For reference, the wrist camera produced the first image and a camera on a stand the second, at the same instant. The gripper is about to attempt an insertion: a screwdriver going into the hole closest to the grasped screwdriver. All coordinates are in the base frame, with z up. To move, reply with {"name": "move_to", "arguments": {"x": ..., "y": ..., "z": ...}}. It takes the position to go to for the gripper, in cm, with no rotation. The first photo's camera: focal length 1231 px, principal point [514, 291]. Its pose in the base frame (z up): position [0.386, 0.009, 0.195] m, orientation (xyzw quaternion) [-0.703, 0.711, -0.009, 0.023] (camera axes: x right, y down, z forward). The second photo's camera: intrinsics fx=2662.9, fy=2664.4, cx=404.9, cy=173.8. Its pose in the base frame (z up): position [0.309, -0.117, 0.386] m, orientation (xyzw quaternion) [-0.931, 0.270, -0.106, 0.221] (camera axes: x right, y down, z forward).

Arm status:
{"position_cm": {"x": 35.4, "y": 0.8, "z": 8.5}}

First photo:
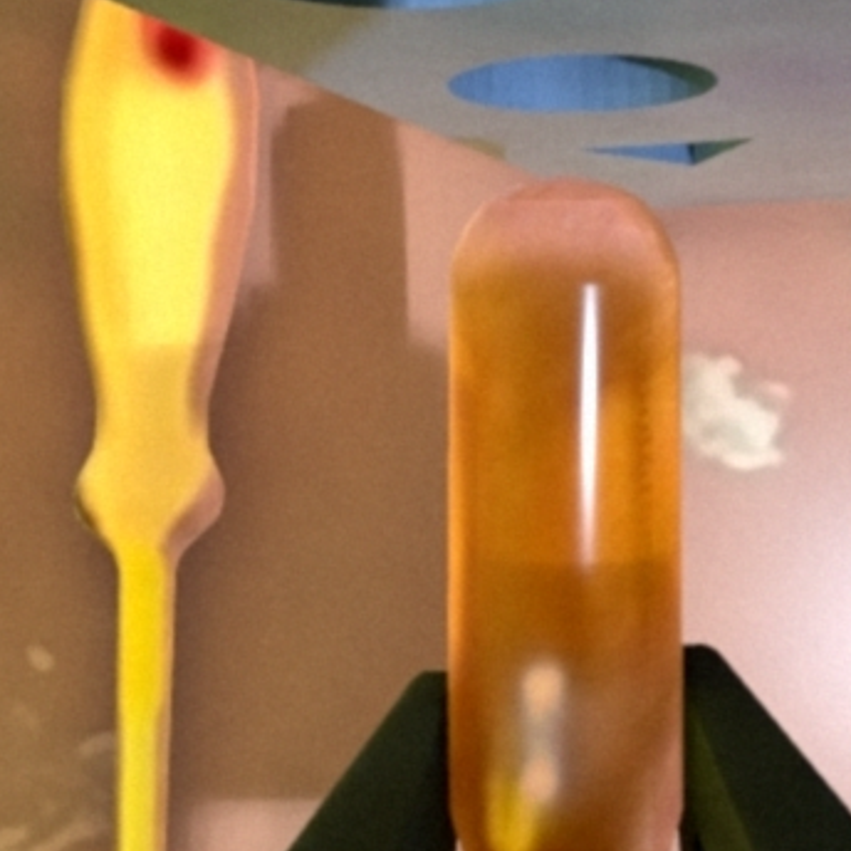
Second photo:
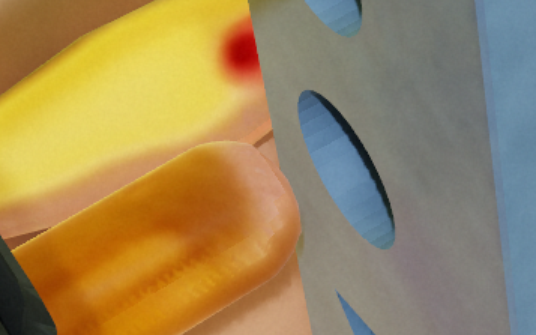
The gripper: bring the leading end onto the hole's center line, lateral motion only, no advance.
{"name": "move_to", "arguments": {"x": 35.4, "y": 0.6, "z": 8.3}}

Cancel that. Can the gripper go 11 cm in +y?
{"name": "move_to", "arguments": {"x": 35.4, "y": 11.8, "z": 8.5}}
